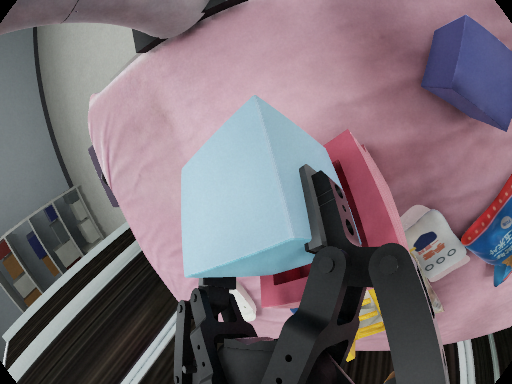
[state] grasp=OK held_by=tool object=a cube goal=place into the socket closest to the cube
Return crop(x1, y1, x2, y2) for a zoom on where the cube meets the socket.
crop(170, 40, 440, 310)
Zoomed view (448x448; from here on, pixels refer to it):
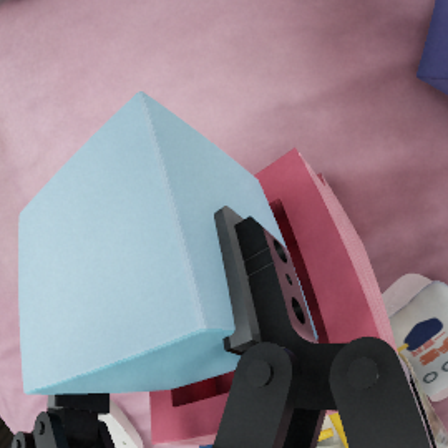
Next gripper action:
Swing the cube's tail end 7° toward the top of the picture and 8° further from the camera, pivoting on its leading end. Shift the cube 3.1 mm toward the bottom of the picture and 4.6 mm nearer to the camera. Then slide it straight in.
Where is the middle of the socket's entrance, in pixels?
(229, 304)
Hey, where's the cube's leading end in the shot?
(215, 288)
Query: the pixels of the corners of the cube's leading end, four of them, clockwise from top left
(142, 253), (258, 179), (319, 339), (168, 390)
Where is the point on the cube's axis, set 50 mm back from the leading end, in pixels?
(126, 264)
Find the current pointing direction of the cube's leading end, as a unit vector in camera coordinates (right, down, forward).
[0.70, 0.23, 0.67]
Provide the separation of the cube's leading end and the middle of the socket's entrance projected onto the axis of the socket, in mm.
7.4 mm
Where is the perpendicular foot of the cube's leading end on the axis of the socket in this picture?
(219, 299)
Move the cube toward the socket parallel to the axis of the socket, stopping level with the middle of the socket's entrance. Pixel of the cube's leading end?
(225, 294)
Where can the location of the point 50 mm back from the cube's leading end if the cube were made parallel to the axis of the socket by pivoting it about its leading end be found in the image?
(123, 240)
